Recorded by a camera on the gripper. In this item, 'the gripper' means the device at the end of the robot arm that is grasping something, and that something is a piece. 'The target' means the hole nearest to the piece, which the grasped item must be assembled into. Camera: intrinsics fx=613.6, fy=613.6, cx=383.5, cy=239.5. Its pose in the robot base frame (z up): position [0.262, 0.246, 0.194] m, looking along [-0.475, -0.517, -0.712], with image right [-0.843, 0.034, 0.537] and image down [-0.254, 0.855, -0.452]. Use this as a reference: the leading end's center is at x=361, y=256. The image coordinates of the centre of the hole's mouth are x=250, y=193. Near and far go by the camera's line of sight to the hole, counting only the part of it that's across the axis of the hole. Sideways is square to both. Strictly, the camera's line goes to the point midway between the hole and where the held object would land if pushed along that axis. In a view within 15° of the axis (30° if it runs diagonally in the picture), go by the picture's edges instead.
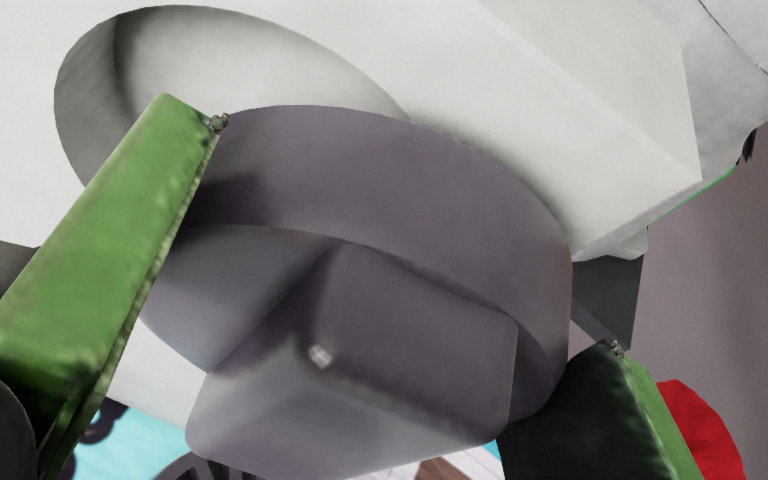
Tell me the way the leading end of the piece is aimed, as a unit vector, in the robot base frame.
[-0.24, -0.97, 0.09]
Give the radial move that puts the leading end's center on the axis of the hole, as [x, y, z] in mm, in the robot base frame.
[17.3, -5.4, -7.4]
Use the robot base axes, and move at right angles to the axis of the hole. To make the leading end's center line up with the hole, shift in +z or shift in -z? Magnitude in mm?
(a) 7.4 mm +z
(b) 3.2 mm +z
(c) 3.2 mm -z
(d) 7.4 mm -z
d
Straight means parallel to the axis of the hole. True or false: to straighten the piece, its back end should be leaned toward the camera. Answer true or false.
true
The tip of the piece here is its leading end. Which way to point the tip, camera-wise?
Away from the camera.
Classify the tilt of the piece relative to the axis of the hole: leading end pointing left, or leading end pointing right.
left
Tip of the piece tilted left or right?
Left
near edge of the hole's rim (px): x=295, y=31
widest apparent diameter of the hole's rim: 425 px
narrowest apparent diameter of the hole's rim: 266 px
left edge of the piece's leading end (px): x=162, y=182
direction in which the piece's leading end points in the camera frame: [0.22, -0.81, 0.55]
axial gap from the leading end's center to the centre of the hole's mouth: 5.5 mm
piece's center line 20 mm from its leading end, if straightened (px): x=324, y=370
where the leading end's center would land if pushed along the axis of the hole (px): x=369, y=229
